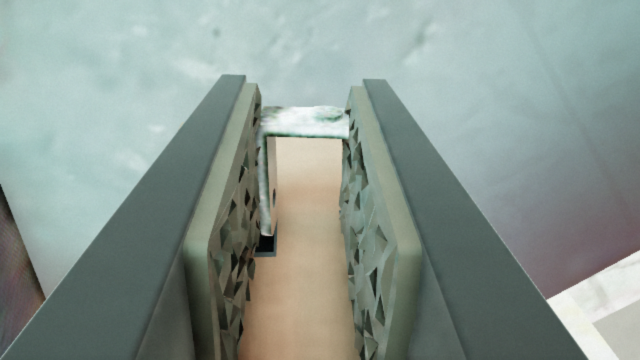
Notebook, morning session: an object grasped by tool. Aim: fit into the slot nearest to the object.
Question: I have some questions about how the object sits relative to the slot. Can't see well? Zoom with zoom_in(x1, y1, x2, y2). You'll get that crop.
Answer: zoom_in(160, 70, 360, 270)
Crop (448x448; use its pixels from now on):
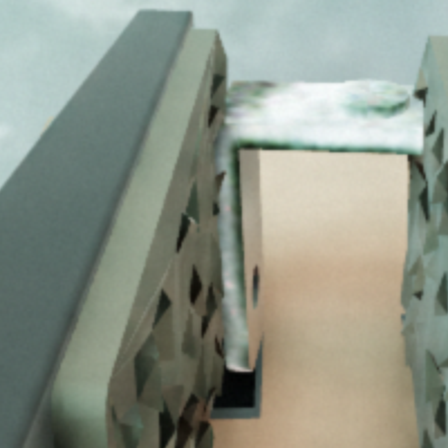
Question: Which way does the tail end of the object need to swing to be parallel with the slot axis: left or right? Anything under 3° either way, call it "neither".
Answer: neither
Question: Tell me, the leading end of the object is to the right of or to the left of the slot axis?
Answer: Right
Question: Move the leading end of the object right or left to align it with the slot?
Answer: Left
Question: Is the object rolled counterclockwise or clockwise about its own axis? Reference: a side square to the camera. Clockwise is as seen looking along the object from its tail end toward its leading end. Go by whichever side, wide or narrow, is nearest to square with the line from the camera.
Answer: Clockwise
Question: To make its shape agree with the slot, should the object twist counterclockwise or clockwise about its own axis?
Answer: Counterclockwise
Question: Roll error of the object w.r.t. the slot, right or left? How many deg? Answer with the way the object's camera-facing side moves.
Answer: Left, 7°
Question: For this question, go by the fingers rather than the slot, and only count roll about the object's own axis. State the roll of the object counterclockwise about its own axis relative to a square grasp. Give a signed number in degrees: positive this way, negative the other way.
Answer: -5
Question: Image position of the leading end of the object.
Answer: (247, 349)
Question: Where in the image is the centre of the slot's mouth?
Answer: (229, 365)
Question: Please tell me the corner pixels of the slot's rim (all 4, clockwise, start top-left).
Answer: (206, 327), (257, 326), (254, 407), (196, 409)
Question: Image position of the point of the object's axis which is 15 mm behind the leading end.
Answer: (239, 188)
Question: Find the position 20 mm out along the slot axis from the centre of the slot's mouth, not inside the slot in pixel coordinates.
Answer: (215, 146)
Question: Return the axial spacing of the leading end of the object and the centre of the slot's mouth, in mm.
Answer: 1.4 mm
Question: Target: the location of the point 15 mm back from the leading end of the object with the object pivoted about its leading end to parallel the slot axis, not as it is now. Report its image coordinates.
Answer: (239, 188)
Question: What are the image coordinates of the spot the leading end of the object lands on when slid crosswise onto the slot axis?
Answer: (228, 351)
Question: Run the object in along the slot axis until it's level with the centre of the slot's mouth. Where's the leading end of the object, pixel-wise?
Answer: (247, 363)
